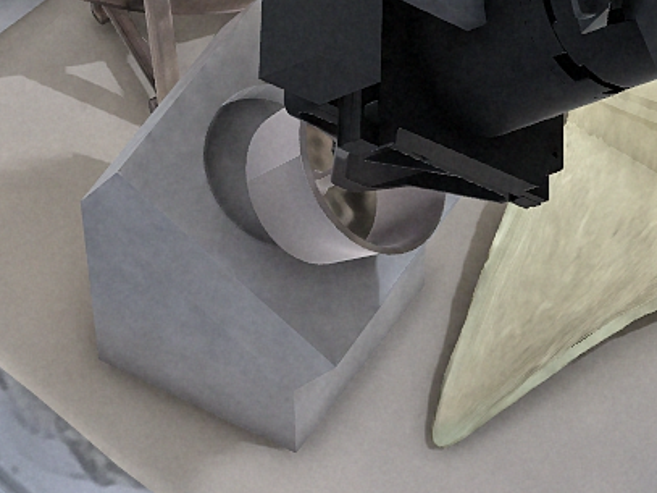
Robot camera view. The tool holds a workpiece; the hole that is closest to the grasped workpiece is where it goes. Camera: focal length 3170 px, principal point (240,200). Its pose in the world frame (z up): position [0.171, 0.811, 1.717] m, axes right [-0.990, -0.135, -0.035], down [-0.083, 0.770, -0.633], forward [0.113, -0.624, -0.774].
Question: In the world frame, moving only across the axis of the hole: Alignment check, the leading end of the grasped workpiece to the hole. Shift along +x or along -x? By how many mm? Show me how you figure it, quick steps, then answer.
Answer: Move right ≈ -0.1 mm, along [-0.88, -0.27, -0.40]
Move toward the bottom of the picture ≈ -14.5 mm, along [-0.11, 0.92, -0.36]
x: -0.1 × -0.88 + -14.5 × -0.11 = 1.7 mm
Answer: 1.7 mm +x

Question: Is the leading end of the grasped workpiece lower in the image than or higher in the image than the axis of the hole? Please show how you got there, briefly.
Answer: Leading end at (307,187), hole at (282,165)
Gap along the axis ≈ 20.8 mm
Pushed straight in, it lands at (283,203)
Its miss has a component of 38.5 px toward the bottom of the picture
Scale that way ≈ 2.66 px/mm
Offset = 38.5 / 2.66 = 14.5 mm
Answer: Lower

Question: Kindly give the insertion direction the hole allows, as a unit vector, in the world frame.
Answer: [0.47, -0.28, -0.84]

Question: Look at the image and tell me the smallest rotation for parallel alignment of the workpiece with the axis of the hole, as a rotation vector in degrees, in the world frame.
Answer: [-3, 14, -7]

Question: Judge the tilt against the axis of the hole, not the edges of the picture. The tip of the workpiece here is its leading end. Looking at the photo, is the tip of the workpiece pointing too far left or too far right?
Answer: It's pointing too far left.

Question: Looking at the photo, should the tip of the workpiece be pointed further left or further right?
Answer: It should be pointed further right.
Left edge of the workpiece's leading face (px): (245,170)
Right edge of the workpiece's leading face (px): (367,203)
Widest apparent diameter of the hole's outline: 171 px
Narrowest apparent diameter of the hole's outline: 147 px
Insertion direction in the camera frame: [-0.39, 0.28, 0.87]
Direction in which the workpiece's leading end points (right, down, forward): [-0.63, 0.27, 0.73]
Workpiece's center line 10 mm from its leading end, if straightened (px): (319,179)
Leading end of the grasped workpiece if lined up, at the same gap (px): (306,148)
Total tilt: 16 degrees
